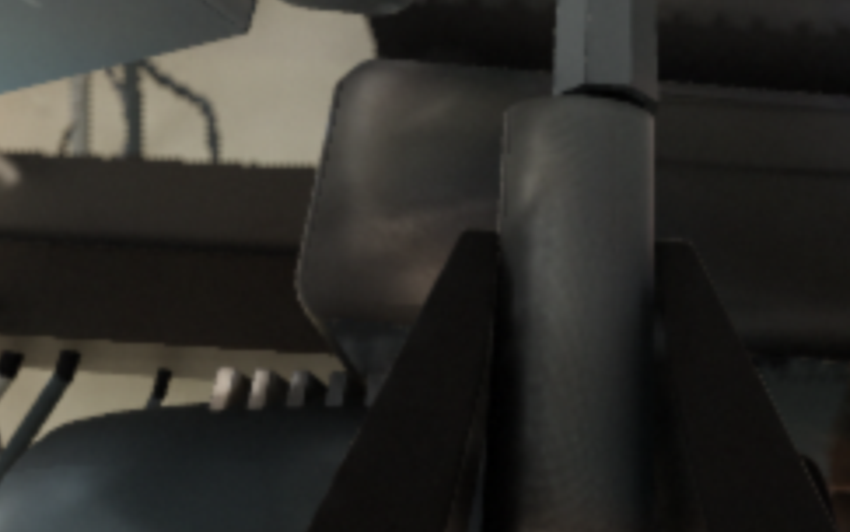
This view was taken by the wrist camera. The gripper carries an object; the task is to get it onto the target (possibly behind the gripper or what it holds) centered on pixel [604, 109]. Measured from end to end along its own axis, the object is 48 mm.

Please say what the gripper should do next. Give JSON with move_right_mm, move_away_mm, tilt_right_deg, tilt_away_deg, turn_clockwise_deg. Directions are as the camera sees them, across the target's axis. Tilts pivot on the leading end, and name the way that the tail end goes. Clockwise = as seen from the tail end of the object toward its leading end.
{"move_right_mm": 3.0, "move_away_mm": 0.7, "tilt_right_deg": 0, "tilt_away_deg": -9, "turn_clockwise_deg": 0}
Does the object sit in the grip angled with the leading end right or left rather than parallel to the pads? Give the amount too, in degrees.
0°
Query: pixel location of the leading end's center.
[578, 119]
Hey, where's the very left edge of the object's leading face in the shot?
[504, 116]
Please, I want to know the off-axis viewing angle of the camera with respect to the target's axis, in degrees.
63°
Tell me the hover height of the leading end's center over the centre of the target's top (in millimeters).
1.7 mm
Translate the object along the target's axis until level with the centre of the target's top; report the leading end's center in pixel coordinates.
[578, 105]
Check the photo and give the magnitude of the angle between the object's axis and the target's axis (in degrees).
9°
